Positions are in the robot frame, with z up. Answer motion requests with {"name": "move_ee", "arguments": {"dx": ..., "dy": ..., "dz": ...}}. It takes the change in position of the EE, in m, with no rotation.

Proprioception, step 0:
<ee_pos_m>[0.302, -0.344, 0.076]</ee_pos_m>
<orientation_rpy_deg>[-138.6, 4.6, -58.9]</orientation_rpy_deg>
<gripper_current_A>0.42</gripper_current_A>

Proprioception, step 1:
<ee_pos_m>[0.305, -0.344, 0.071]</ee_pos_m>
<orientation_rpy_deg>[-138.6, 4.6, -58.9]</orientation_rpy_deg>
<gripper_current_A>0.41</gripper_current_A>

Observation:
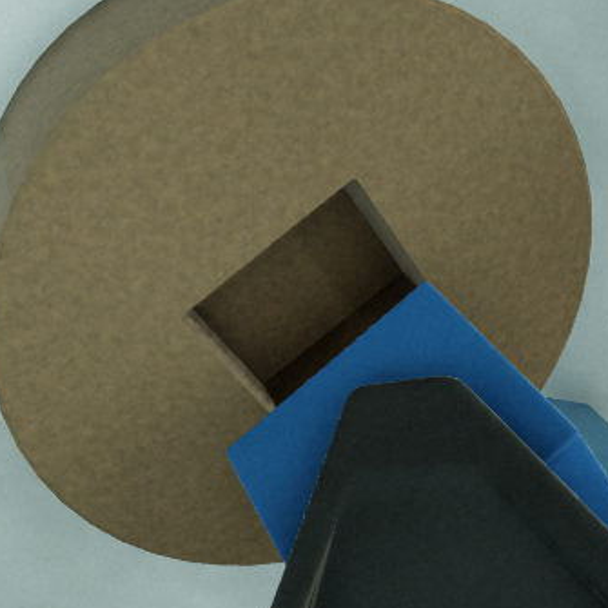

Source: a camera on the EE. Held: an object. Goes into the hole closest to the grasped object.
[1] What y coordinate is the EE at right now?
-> -0.344 m
